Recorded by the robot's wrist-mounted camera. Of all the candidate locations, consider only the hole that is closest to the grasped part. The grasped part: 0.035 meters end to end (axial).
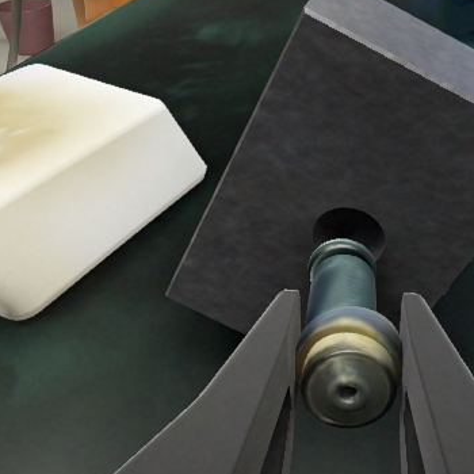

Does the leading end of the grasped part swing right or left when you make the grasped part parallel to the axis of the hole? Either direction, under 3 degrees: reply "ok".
Right
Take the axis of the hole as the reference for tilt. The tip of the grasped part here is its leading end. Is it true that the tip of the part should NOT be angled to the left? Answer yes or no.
yes
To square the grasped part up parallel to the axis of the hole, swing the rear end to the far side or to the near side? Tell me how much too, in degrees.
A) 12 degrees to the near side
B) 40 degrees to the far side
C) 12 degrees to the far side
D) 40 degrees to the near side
C
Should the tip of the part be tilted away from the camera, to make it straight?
No
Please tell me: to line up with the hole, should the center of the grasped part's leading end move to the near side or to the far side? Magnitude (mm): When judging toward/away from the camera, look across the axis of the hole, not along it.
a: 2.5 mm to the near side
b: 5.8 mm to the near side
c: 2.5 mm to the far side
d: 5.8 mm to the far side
a
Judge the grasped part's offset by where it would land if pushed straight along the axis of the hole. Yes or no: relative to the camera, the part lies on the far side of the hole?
Yes
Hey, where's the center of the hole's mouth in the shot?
x=349, y=238
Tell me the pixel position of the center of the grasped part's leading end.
x=342, y=268
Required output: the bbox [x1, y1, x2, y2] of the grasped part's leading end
[307, 237, 376, 298]
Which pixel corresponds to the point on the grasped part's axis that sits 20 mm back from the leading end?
x=339, y=331
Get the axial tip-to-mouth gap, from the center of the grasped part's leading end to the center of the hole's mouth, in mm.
6.6
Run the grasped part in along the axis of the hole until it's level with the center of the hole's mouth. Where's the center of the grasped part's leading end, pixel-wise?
x=347, y=247
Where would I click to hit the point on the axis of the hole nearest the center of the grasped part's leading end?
x=343, y=259
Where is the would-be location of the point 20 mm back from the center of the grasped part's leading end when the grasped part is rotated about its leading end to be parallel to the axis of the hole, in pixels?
x=322, y=345
